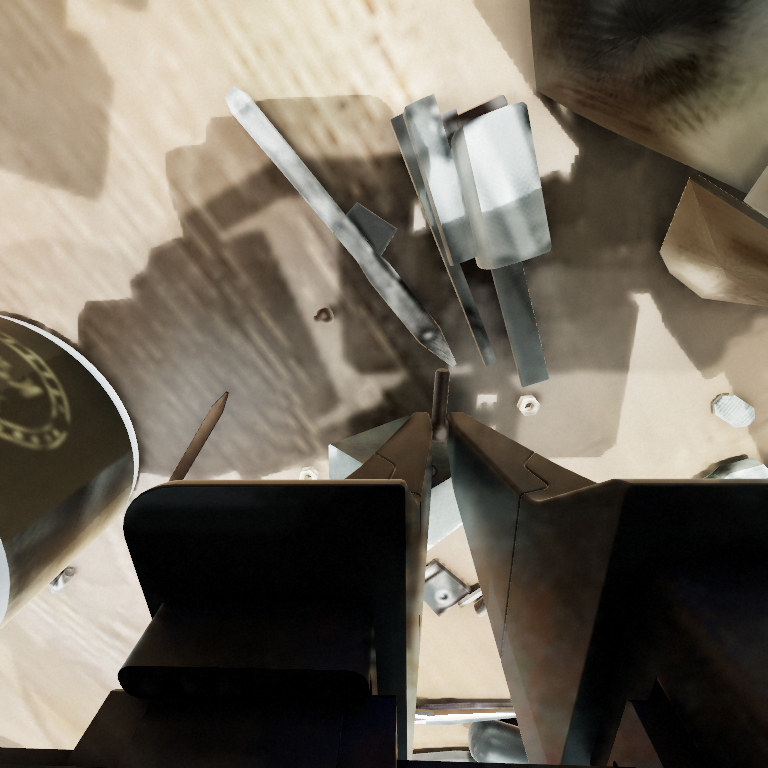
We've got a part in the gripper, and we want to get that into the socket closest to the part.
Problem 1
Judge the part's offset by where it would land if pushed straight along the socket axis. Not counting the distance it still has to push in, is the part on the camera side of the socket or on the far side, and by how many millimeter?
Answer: On the far side, 3.8 mm.
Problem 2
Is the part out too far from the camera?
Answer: Yes
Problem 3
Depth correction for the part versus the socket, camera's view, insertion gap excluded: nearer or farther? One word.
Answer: nearer
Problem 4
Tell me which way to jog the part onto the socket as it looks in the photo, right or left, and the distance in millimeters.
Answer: Left, 3.7 millimeters
